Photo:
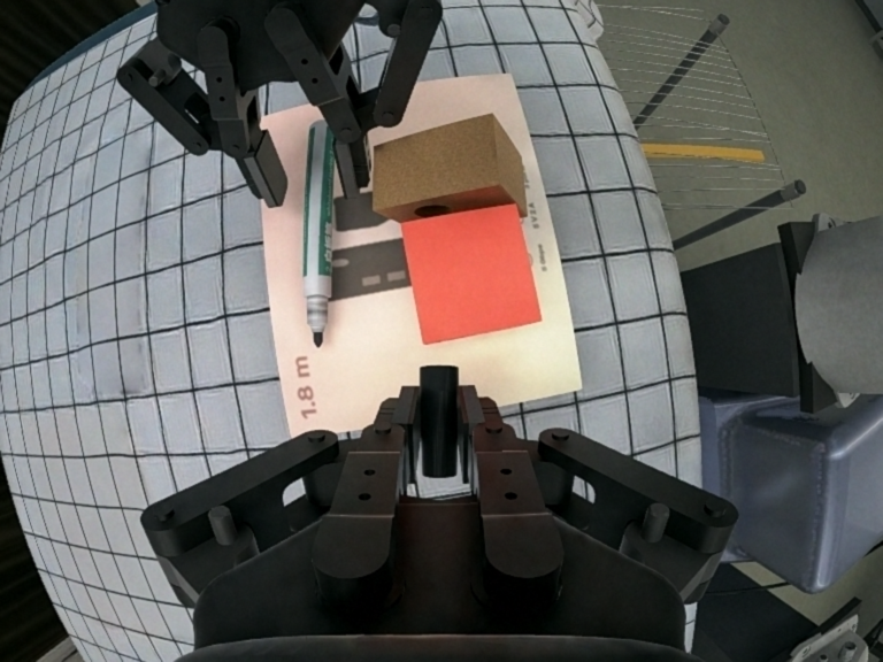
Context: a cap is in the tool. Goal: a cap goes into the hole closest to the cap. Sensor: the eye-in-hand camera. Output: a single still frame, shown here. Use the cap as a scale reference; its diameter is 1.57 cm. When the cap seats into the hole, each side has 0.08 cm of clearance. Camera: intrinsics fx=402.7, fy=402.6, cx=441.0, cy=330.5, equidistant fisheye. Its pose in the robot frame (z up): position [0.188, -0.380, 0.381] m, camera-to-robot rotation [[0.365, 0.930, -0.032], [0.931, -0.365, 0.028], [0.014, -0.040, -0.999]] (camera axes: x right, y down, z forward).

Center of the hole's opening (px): (433, 211)
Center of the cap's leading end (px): (439, 367)
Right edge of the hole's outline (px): (453, 211)
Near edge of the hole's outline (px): (433, 205)
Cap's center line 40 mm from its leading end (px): (439, 467)
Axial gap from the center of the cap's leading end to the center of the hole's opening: 68 mm
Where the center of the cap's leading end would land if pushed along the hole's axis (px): (433, 204)

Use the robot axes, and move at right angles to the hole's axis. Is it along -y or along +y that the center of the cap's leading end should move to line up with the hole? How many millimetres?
0 mm

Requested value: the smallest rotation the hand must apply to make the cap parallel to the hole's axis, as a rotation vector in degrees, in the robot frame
[3, 9, 2]

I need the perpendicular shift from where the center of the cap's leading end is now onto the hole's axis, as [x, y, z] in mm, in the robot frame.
[0.0, 0.1, -9.7]

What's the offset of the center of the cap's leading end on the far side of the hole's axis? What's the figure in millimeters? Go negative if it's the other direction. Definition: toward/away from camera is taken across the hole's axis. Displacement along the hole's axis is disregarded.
-10

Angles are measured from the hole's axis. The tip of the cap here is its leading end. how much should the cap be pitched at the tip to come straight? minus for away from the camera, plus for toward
+10°

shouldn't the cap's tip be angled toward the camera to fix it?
yes

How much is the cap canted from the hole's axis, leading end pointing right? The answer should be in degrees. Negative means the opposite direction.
2
